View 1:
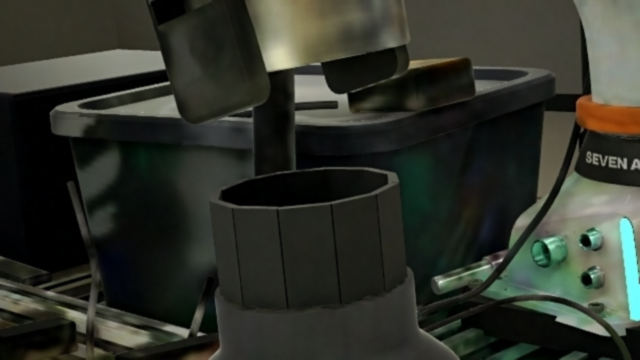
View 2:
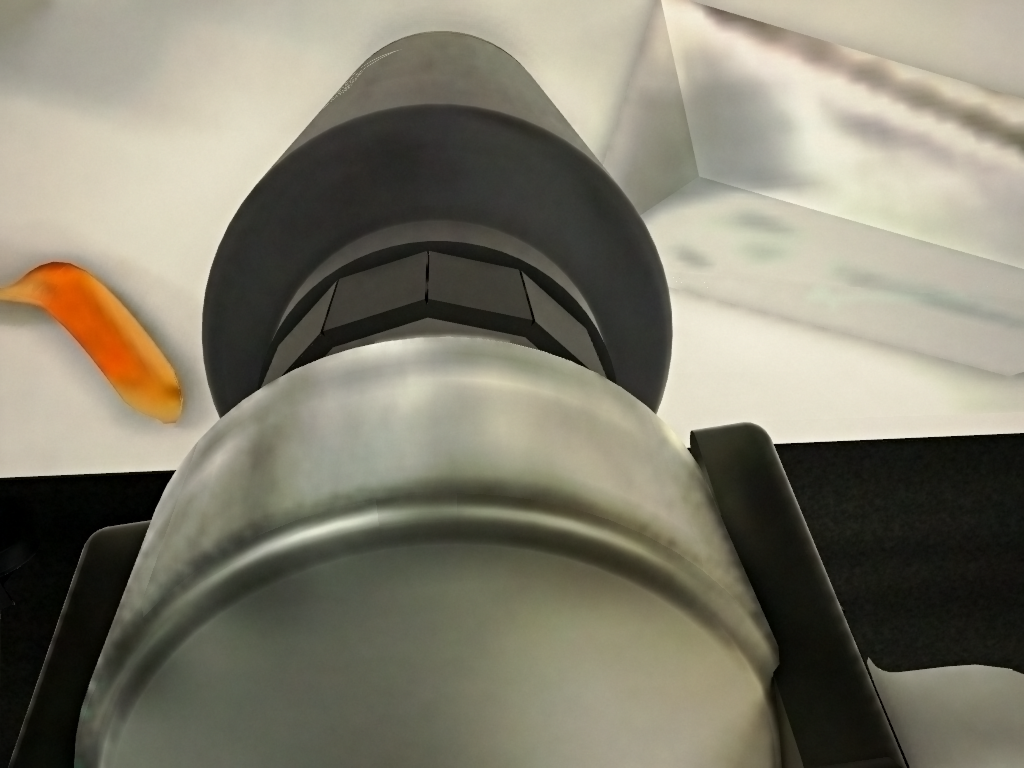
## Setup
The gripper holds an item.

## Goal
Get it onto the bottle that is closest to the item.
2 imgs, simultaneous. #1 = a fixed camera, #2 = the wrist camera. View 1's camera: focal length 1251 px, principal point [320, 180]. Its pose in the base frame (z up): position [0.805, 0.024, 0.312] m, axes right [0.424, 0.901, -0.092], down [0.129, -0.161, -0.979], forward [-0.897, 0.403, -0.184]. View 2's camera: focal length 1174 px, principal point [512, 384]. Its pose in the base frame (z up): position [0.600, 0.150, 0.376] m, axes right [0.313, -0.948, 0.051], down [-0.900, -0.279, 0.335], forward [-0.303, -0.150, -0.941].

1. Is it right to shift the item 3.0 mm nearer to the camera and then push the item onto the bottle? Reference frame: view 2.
Not yet. That move goes the wrong way. Tilt the item's tail end 6 degrees nearer to the camera, pivoting on its leading end. Shift the item 3.0 mm further from the camera. Then slide it straight on.
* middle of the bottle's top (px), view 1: [304, 185]
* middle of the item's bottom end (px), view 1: [299, 63]
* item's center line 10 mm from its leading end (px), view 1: [291, 18]
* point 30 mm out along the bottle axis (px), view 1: [291, 54]
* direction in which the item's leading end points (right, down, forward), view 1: [0.19, 0.98, 0.12]
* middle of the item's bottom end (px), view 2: [440, 601]
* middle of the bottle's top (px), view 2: [438, 494]
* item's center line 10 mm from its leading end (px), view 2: [443, 678]
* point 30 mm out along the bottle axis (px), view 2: [435, 643]
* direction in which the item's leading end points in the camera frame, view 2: [-0.08, -0.44, 0.90]
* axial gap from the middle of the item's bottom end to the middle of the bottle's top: 28.1 mm
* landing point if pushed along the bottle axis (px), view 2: [442, 469]
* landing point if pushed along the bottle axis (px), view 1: [311, 187]
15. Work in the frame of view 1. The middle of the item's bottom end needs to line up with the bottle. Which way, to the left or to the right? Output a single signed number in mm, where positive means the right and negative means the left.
-1.7
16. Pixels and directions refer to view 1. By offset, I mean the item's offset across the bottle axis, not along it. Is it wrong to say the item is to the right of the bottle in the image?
No
